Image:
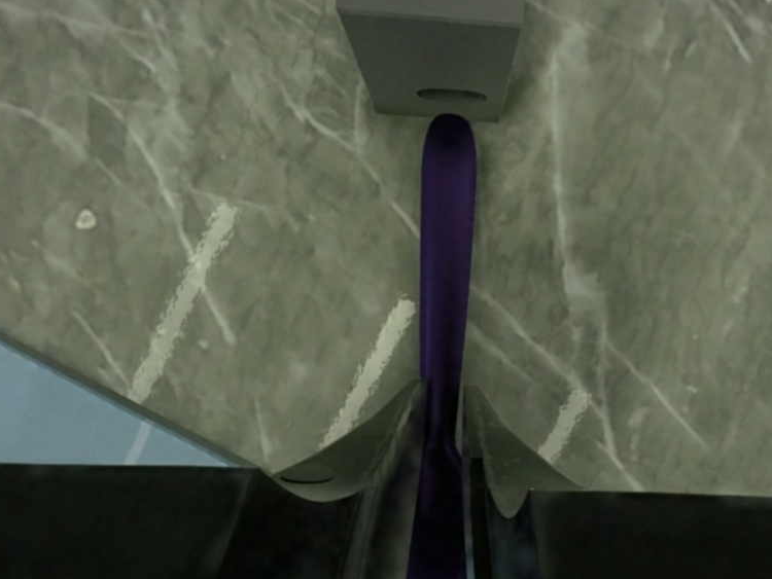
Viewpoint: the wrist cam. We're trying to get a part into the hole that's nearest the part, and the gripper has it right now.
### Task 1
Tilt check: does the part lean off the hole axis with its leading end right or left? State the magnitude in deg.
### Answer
left, 1°
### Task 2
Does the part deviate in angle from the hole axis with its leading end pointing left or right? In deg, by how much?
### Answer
left, 1°
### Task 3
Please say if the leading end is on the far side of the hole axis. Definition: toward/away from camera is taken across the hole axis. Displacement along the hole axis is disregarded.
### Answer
no
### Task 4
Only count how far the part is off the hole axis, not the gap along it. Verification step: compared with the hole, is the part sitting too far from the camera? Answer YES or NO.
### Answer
NO
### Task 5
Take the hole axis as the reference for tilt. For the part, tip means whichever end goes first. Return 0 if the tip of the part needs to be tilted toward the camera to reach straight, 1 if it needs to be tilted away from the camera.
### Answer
0
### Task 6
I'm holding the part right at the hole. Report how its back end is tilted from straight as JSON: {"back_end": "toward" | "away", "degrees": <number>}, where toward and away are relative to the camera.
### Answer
{"back_end": "toward", "degrees": 8}
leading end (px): [450, 115]
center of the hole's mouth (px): [451, 96]
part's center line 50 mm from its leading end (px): [443, 274]
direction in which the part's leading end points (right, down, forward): [0.04, -1.00, 0.03]
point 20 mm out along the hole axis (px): [448, 160]
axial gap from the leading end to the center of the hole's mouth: 8 mm
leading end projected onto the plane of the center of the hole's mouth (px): [451, 89]
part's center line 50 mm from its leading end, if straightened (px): [441, 277]
